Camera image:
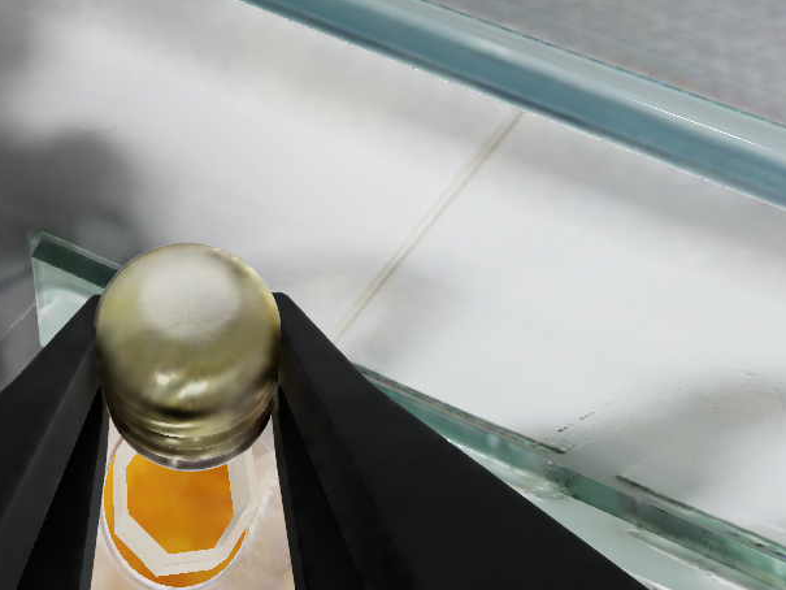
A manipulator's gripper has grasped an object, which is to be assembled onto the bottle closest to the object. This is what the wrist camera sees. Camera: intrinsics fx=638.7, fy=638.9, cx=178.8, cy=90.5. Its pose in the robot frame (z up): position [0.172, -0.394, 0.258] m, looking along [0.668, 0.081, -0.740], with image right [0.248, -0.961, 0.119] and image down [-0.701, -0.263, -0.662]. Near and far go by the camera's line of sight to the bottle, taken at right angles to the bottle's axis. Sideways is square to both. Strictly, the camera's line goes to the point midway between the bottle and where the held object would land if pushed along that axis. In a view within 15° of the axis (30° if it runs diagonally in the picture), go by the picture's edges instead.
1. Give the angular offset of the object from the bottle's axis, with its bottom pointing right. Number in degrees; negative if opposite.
9
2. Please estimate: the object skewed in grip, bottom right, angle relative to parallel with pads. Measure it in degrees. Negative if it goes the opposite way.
0
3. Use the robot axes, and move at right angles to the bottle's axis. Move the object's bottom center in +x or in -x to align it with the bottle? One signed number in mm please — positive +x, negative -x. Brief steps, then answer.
Move right ≈ 6.3 mm, along [-0.22, -0.97, 0.00]
Move away from the camera ≈ -12.2 mm, along [0.97, -0.22, 0.00]
x: 6.3 × -0.22 + -12.2 × 0.97 = -13.2 mm
Answer: -13.2
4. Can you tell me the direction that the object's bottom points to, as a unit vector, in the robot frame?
[-0.05, -0.15, -0.99]
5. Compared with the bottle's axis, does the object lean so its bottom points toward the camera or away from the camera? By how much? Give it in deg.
toward, 1 degree
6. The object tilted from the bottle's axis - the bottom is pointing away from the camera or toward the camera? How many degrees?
toward, 1 degree
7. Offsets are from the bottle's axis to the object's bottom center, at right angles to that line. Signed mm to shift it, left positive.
-6.3 mm
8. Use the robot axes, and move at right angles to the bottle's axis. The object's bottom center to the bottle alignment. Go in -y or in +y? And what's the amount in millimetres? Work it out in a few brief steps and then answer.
Move right ≈ 6.3 mm, along [-0.22, -0.97, 0.00]
Move away from the camera ≈ -12.2 mm, along [0.97, -0.22, 0.00]
y: 6.3 × -0.97 + -12.2 × -0.22 = -3.4 mm
Answer: -y, 3.4 mm
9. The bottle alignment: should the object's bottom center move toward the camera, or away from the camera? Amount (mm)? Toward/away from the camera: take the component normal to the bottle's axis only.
toward, 12.2 mm
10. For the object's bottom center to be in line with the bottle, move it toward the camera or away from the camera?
toward
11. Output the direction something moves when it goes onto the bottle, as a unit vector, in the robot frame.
[0.00, 0.00, -1.00]
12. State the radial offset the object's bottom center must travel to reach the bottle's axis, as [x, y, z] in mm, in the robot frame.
[-13.3, -3.5, 0.0]
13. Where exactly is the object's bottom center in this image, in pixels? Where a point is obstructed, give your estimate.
[190, 375]
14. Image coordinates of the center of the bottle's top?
[188, 474]
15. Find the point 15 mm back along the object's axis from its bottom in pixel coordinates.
[189, 332]
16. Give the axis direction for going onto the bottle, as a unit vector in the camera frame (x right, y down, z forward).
[-0.12, 0.66, 0.74]
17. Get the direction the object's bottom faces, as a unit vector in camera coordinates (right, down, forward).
[0.01, 0.73, 0.69]
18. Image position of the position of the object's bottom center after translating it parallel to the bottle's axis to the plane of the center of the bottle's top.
[187, 382]
